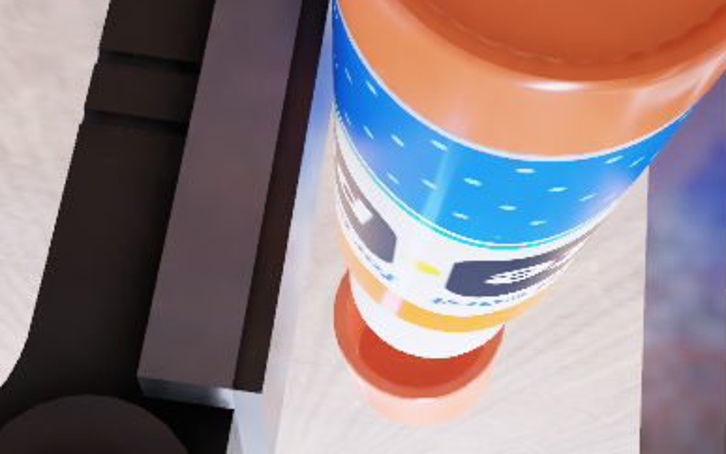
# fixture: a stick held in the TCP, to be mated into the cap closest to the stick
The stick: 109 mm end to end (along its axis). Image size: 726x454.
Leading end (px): [435, 272]
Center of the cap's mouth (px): [419, 314]
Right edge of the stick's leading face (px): [519, 273]
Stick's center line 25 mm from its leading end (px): [450, 228]
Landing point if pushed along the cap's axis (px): [435, 323]

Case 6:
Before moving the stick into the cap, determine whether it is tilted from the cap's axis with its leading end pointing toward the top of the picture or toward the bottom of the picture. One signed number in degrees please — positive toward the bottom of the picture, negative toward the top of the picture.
-1

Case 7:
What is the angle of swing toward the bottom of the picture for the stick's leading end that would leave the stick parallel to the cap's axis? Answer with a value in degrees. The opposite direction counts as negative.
1

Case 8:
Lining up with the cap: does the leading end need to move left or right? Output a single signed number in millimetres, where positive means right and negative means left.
-2.3

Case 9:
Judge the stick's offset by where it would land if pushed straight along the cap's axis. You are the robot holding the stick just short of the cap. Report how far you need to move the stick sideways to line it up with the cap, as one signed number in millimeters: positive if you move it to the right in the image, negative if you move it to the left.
-2.3 mm

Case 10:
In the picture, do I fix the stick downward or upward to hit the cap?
Fix it upward in the picture.

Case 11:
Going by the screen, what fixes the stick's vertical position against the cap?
Bring it higher

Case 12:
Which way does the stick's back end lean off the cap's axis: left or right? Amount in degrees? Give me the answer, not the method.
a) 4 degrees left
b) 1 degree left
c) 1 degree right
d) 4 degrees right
d

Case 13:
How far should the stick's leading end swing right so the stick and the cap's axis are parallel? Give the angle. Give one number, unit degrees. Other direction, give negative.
4
